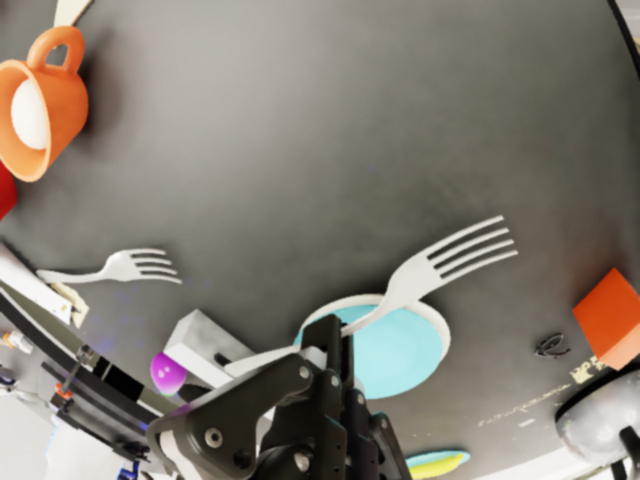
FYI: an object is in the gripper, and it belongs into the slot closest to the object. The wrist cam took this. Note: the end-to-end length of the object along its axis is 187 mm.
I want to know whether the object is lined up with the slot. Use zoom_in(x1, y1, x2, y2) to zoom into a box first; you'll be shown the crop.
zoom_in(200, 320, 300, 420)
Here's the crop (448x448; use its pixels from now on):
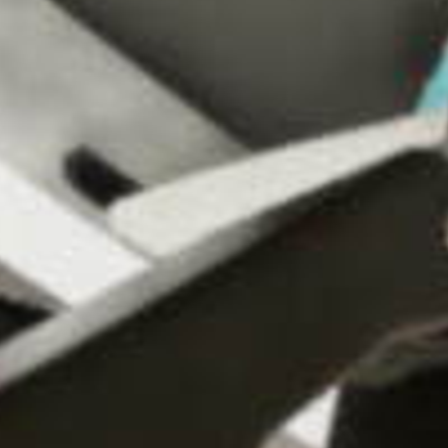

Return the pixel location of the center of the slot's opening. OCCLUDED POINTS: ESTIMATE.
(125, 199)

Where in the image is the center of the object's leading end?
(132, 237)

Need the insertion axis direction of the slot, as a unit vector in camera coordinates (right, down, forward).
[-0.77, 0.48, 0.43]

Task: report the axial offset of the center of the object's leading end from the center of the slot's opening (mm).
1.5 mm

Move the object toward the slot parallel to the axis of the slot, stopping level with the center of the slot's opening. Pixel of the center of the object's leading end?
(126, 239)

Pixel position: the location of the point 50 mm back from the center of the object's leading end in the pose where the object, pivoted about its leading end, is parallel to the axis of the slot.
(359, 153)

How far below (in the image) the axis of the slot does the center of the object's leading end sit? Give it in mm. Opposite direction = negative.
5.9

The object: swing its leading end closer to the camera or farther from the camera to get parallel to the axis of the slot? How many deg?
Farther, 1°

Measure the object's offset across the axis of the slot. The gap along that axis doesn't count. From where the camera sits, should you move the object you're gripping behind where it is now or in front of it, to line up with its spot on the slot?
Behind

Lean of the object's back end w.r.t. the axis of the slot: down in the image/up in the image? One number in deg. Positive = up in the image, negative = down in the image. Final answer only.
0

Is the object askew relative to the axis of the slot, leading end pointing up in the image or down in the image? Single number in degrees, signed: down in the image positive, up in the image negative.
0
